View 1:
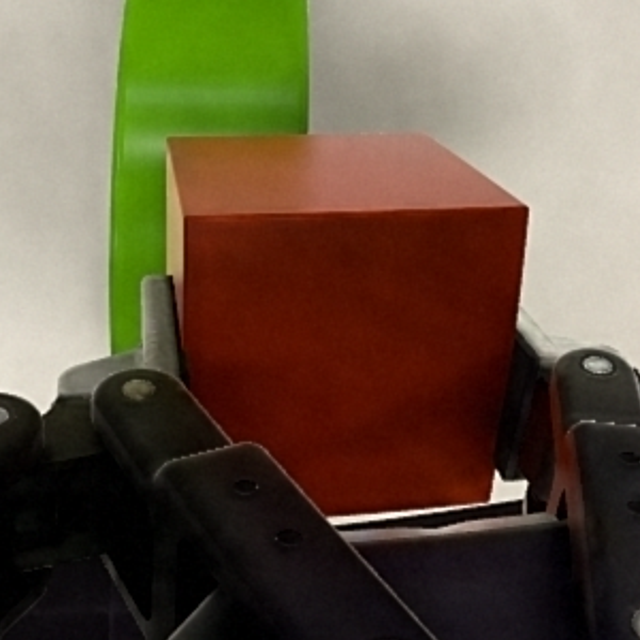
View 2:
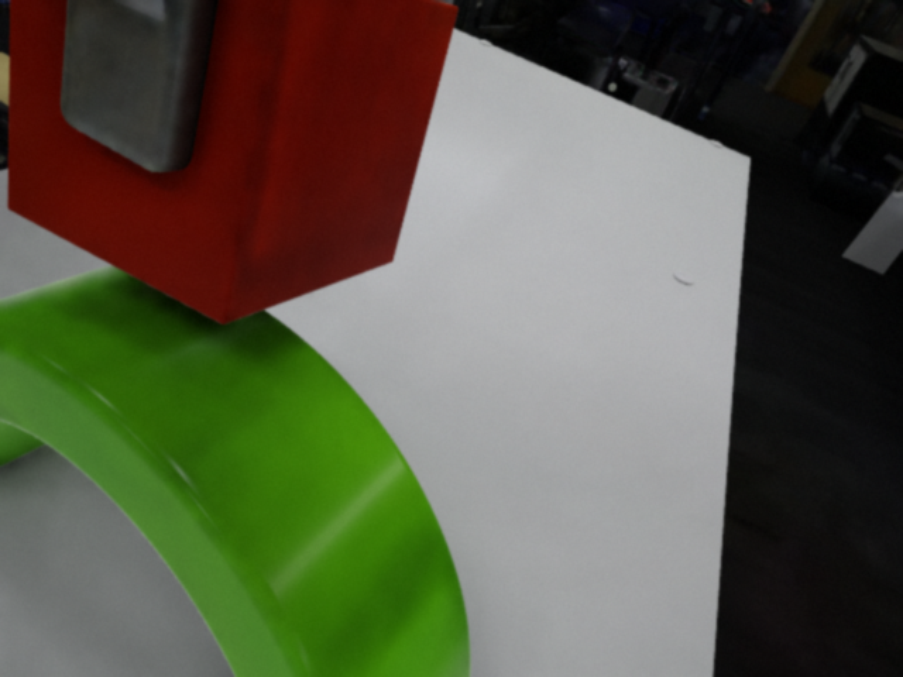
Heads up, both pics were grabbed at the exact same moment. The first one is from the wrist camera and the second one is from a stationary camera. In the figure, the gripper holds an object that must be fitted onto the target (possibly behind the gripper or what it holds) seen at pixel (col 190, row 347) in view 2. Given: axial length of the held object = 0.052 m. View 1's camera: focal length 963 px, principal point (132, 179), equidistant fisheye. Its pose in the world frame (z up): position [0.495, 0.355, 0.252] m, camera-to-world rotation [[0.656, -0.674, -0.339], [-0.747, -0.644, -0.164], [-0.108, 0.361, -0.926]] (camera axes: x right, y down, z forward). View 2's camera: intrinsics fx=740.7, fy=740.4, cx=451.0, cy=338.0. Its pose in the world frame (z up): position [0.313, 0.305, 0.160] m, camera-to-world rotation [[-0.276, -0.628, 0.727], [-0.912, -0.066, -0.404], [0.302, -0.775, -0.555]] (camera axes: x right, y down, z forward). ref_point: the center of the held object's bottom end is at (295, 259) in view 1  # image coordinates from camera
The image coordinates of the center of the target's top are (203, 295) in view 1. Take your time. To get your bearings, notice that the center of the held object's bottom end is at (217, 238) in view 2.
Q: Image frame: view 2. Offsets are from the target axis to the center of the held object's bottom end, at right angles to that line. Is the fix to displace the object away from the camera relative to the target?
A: No

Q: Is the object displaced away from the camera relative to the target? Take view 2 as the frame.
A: Yes

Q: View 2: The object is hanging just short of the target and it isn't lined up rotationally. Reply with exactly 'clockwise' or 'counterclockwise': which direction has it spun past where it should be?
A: counterclockwise

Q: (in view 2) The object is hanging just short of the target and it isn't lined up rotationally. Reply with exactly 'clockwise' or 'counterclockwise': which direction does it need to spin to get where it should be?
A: clockwise

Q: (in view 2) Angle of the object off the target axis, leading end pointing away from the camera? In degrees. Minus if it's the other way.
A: -10

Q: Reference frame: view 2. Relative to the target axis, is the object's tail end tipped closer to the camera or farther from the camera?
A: farther
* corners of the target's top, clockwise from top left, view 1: (108, 238), (303, 247), (294, 349), (108, 339)
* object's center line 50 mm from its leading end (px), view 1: (351, 370)
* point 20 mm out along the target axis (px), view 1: (199, 344)
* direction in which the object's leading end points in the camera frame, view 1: [-0.01, -0.25, 0.97]
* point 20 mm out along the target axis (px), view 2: (203, 252)
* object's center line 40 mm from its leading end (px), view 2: (247, 21)
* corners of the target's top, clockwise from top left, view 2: (36, 355), (225, 279), (317, 342), (142, 440)
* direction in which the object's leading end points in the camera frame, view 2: [-0.26, 0.87, 0.42]
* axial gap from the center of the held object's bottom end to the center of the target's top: 9.3 mm
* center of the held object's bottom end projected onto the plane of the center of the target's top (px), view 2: (211, 278)
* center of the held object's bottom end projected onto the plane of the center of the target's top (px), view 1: (293, 239)

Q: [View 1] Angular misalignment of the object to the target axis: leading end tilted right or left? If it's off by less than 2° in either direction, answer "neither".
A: left

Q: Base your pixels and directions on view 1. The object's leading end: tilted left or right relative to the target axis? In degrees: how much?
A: left, 7°
